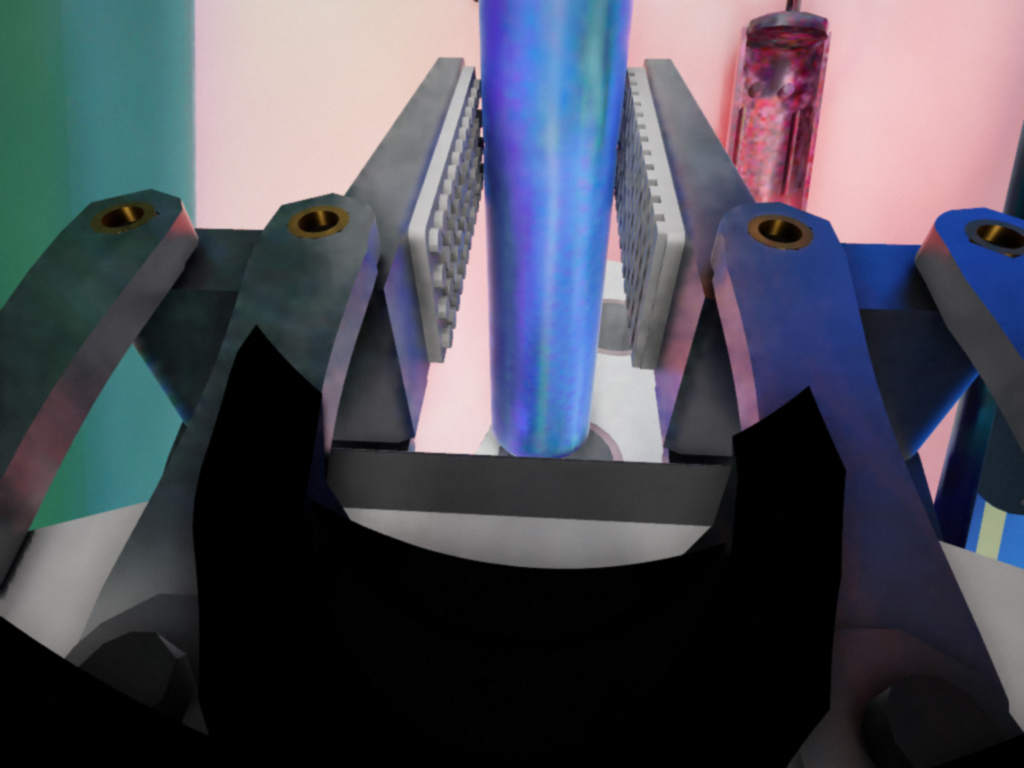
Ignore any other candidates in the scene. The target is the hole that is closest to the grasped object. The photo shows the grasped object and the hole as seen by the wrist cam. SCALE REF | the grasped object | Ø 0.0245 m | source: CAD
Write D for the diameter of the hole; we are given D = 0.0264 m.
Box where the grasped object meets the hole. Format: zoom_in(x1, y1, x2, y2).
zoom_in(340, 140, 830, 630)
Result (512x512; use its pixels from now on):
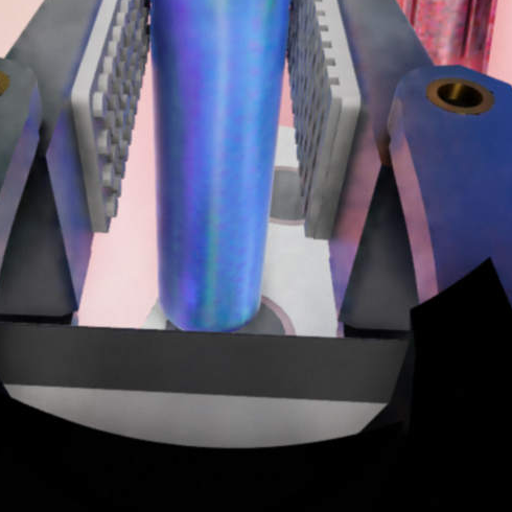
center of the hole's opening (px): (230, 332)
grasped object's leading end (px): (209, 305)
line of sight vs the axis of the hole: 42 deg
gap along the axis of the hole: 2.2 mm
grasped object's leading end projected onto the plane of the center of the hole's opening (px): (208, 311)
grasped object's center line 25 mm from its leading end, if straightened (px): (213, 225)
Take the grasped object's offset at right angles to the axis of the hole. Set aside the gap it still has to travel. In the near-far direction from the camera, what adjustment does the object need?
Move it nearer the camera.
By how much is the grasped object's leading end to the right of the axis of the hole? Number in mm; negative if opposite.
-5.5
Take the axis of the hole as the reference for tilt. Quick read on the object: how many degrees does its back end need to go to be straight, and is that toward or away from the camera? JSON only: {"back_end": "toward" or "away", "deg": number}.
{"back_end": "toward", "deg": 4}
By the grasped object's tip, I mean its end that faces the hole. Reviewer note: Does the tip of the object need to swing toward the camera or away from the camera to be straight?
The tip needs to swing 4° away from the camera.
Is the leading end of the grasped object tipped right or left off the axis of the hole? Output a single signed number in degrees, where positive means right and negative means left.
1
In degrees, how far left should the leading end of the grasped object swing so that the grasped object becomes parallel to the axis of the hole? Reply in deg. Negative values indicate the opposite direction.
1
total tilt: 4 deg
